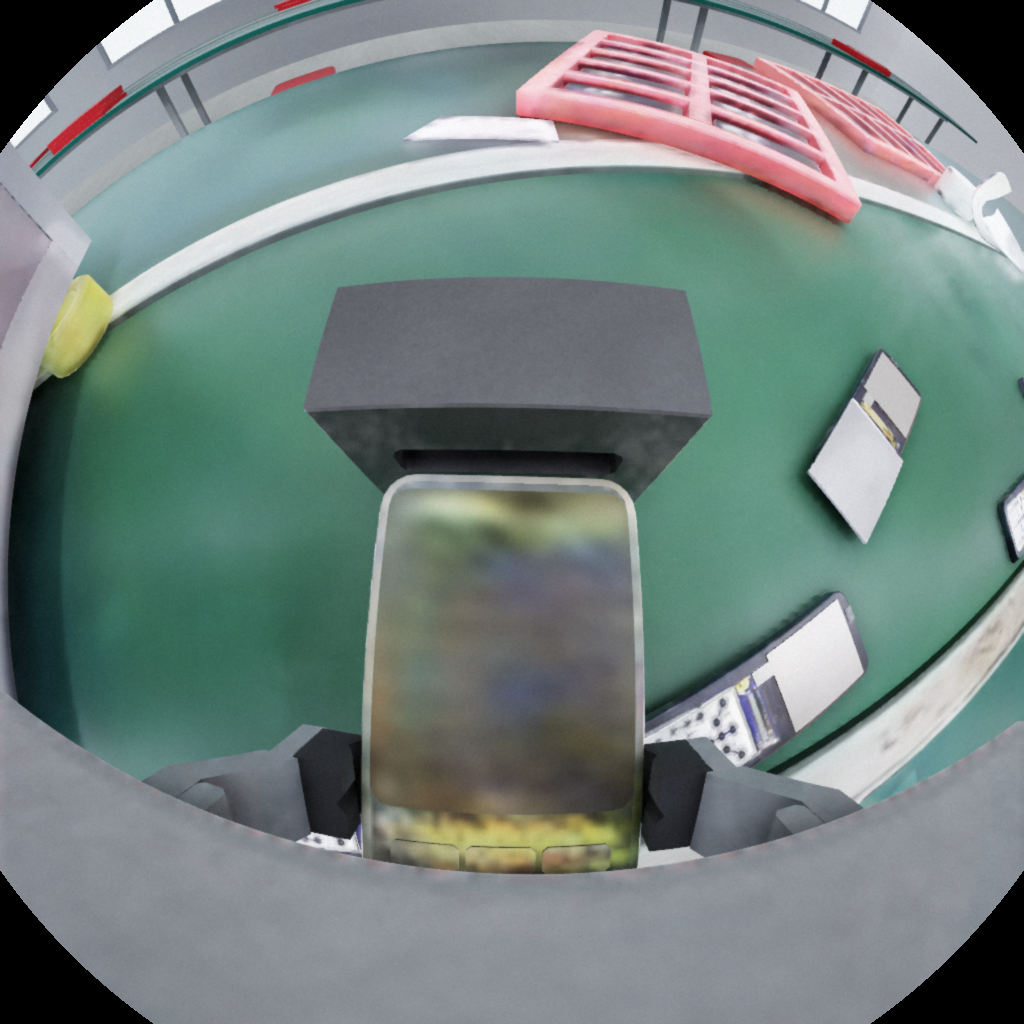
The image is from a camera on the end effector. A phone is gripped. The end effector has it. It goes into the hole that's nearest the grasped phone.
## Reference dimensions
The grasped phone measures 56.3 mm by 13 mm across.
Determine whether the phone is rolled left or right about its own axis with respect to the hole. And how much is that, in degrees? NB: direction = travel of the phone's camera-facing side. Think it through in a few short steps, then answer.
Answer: Across its leading end, its midline runs from (402, 480) to (615, 486)
Matched to the hole, that would run from (402, 481) to (615, 484)
So it's rolled about 2° right
=> right, 2 degrees
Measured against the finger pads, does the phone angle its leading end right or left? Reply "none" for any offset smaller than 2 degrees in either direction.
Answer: none
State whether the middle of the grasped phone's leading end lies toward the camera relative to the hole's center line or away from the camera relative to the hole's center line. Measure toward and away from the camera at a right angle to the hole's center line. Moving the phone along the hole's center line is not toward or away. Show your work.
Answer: Leading end at (508, 482), hole at (507, 462)
Gap along the axis ≈ 9.5 mm
Pushed straight in, it lands at (509, 444)
Its miss has a component of 17.6 px toward the camera
Scale that way ≈ 1.55 px/mm
Offset = 17.6 / 1.55 = 11.4 mm
=> toward
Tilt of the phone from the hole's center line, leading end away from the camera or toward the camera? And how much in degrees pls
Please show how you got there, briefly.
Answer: Leading end at (508, 482)
50 mm back along its center line: (503, 711)
If it were straight, that would be at (502, 708)
The difference has a component of 5.2 px toward the camera
At about 0.93 px/mm, that's 5.2 / 0.93 = 5.6 mm
Its back end leans asin(5.6 / 50) = 6° that way, so its leading end points away from the camera
=> away, 6 degrees
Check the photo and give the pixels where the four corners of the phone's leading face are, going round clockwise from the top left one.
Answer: (396, 469), (621, 475), (609, 495), (406, 490)
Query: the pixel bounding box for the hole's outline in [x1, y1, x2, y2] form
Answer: [388, 449, 626, 475]
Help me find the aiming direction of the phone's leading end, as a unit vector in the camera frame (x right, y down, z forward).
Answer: [0.02, -0.93, 0.36]
